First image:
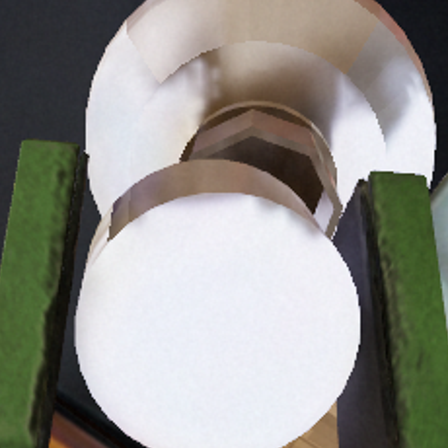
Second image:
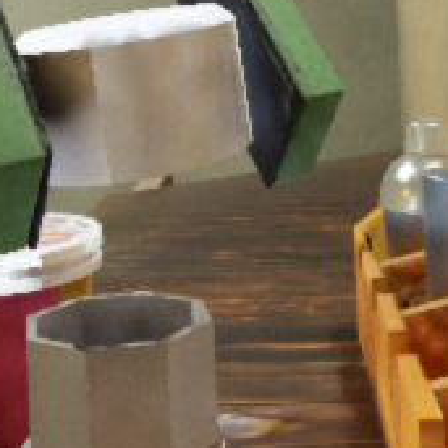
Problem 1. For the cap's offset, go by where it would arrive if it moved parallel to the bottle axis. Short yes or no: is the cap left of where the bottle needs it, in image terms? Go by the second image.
No
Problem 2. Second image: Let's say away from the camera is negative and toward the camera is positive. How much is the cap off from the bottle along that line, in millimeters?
-5.3 mm
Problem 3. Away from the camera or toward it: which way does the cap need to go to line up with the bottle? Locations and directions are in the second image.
toward
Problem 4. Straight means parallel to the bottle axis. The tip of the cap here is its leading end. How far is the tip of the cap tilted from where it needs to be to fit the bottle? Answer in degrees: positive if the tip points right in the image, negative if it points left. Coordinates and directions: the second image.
+6.2°
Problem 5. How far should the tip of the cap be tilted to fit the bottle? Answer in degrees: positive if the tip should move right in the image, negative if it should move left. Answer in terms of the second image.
-6.2°
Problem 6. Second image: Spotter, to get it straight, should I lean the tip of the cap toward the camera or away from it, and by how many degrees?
Toward the camera, 3.4°
